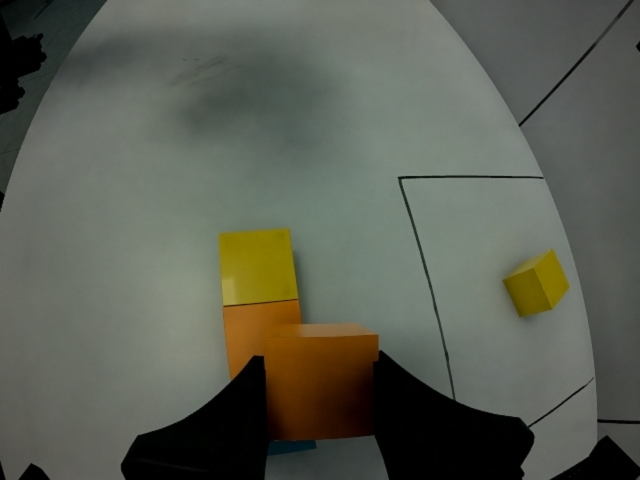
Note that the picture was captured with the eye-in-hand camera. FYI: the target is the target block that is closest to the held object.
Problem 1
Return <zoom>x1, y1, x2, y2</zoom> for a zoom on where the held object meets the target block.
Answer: <zoom>110, 170, 420, 480</zoom>
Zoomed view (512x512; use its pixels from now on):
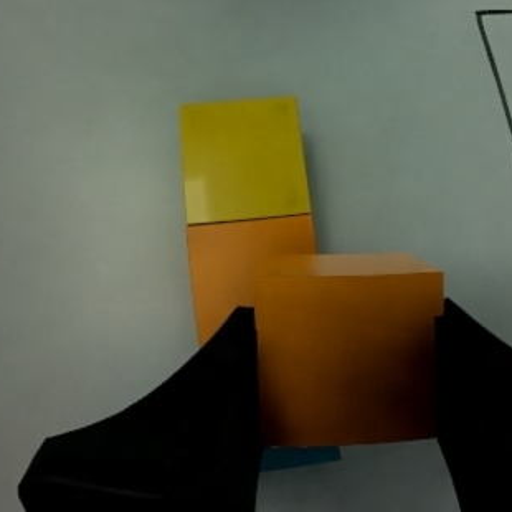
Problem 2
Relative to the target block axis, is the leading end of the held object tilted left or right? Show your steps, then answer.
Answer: Leading end at (338, 321)
30 mm back along its center line: (347, 352)
If it were straight, that would be at (361, 328)
The difference has a component of 13.2 px left
At about 4.26 px/mm, that's 13.2 / 4.26 = 3.1 mm
Its upper end leans asin(3.1 / 30) = 6° that way, so its leading end points right
Final answer: Right
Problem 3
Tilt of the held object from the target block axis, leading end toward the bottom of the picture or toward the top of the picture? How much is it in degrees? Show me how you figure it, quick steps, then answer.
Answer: Leading end at (338, 321)
30 mm back along its center line: (347, 352)
If it were straight, that would be at (361, 328)
The difference has a component of 24.1 px toward the bottom of the picture
At about 4.19 px/mm, that's 24.1 / 4.19 = 5.8 mm
Its upper end leans asin(5.8 / 30) = 11° that way, so its leading end points toward the top of the picture
Final answer: Up, 11 degrees
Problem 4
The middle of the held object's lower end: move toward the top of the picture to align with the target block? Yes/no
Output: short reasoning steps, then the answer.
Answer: Leading end at (338, 321), target block at (256, 284)
Gap along the axis ≈ 10.1 mm
Pushed straight on, it lands at (332, 319)
Its miss has a component of 33.7 px toward the bottom of the picture
Scale that way ≈ 3.19 px/mm
Offset = 33.7 / 3.19 = 10.6 mm
Final answer: Yes
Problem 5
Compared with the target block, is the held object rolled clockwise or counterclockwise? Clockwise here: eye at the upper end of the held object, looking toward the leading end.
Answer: Clockwise
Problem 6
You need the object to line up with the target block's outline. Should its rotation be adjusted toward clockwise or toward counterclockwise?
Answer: It should be adjusted toward counterclockwise.
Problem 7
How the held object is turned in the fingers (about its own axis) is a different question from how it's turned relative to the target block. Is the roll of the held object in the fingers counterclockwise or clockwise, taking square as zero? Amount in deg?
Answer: 0 degrees
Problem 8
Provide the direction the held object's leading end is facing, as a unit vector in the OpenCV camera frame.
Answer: [-0.08, 0.17, 0.98]
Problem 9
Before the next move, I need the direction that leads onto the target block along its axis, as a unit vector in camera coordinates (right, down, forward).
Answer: [-0.19, 0.35, 0.92]
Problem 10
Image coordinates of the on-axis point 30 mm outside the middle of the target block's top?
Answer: (258, 282)
